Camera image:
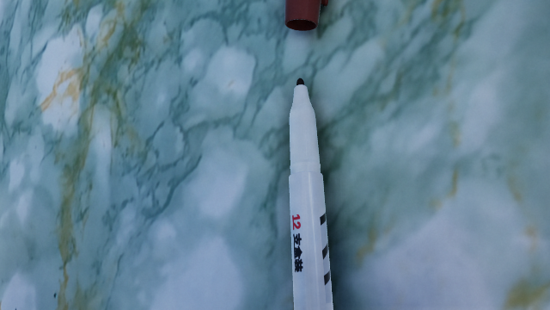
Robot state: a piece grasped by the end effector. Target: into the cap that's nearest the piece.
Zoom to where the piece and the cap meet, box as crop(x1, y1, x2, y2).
crop(180, 0, 370, 190)
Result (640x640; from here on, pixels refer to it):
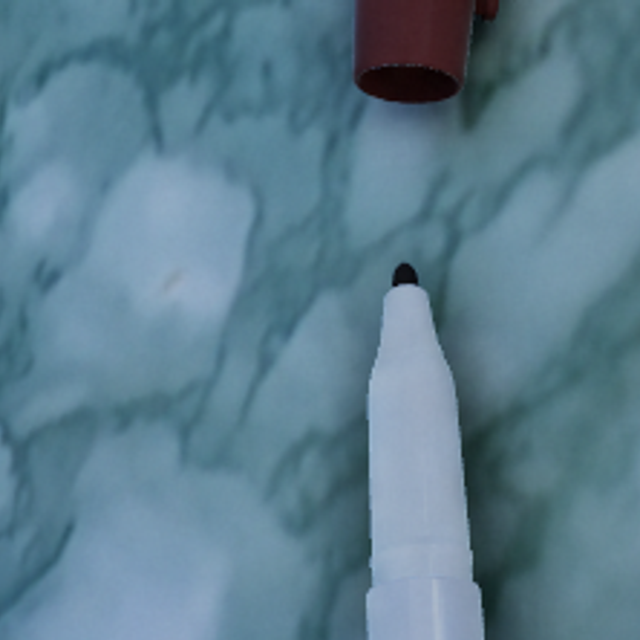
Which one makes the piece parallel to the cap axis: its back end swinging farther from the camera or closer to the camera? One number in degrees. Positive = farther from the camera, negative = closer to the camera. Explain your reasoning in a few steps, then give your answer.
If it were straight, the piece would be seen about 77° from end-on
It's seen about 60° from end-on
Its back end leans 77 - 60 = 17° closer to the camera, so its leading end points farther from the camera
Answer: 17
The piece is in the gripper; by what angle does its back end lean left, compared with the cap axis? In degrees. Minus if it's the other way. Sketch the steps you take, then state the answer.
Leading end at x=404, y=263
30 mm back along its center line: x=421, y=562
If it were straight, that would be at x=380, y=574
The difference has a component of 37.7 px right
At about 10.82 px/mm, that's 37.7 / 10.82 = 3.5 mm
Its back end leans asin(3.5 / 30) = 7° that way, so its leading end points left
Answer: -7
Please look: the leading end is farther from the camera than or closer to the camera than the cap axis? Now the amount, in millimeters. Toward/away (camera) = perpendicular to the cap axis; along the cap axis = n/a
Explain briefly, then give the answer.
Leading end at x=404, y=263, cap at x=408, y=84
Gap along the axis ≈ 16.2 mm
Pushed straight in, it lands at x=416, y=95
Its miss has a component of 10.5 px farther from the camera
Scale that way ≈ 3.83 px/mm
Offset = 10.5 / 3.83 = 2.7 mm
Answer: 2.7 mm farther
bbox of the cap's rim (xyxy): [359, 65, 457, 102]
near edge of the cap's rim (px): x=409, y=65
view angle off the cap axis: 70 degrees
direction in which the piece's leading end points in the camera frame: [-0.03, -0.95, 0.32]
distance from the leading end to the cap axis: 2.9 mm
